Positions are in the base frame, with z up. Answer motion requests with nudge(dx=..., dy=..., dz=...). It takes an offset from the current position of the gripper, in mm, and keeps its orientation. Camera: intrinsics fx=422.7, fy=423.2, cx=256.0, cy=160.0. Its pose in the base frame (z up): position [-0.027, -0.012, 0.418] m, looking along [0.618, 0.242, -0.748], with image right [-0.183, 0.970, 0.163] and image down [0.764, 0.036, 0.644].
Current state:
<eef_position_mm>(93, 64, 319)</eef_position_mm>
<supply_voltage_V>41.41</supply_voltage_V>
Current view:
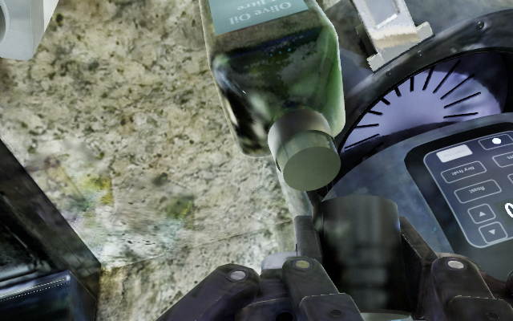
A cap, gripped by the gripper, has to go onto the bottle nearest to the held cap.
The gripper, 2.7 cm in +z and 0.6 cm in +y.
nudge(dx=0, dy=6, dz=27)
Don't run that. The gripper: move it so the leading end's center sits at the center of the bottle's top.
nudge(dx=15, dy=-1, dz=-40)
